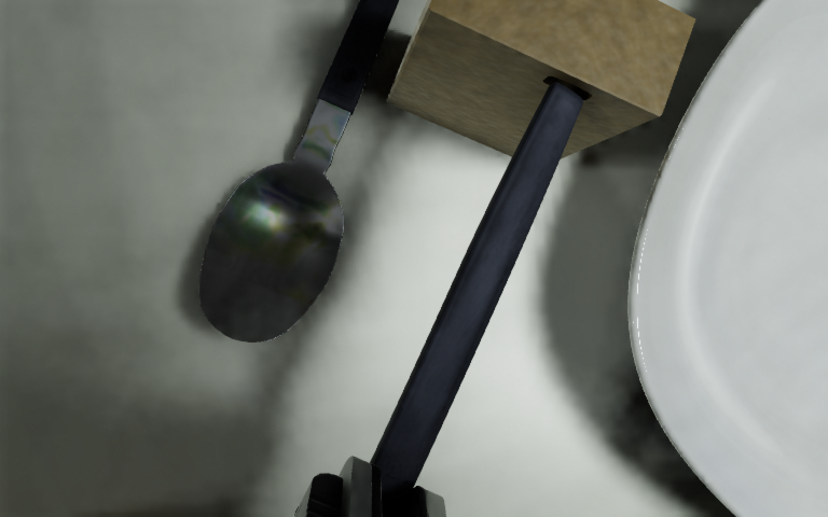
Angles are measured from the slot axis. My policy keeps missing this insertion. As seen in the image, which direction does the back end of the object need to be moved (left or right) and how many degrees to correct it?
Right, 4 degrees
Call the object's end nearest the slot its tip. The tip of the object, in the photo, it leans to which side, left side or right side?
right
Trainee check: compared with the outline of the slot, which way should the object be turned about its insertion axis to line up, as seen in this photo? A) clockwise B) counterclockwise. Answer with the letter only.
B
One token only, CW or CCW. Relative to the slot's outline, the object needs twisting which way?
CCW
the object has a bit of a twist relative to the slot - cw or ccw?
cw
